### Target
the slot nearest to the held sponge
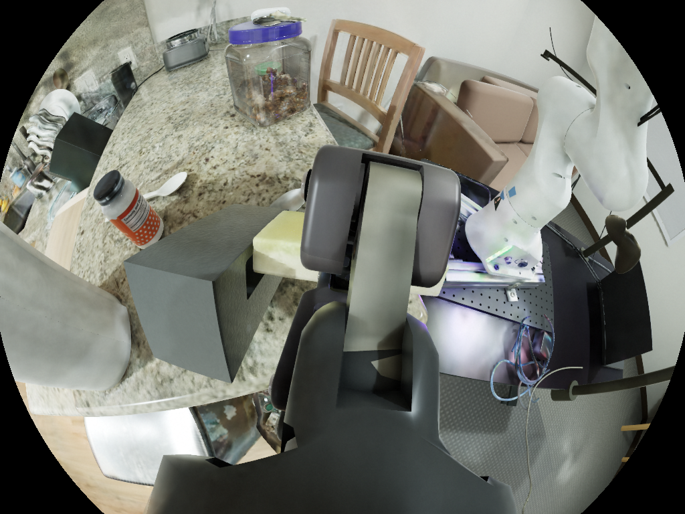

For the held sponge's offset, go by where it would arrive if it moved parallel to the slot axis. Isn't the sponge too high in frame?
Yes
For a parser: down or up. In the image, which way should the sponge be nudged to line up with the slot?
down
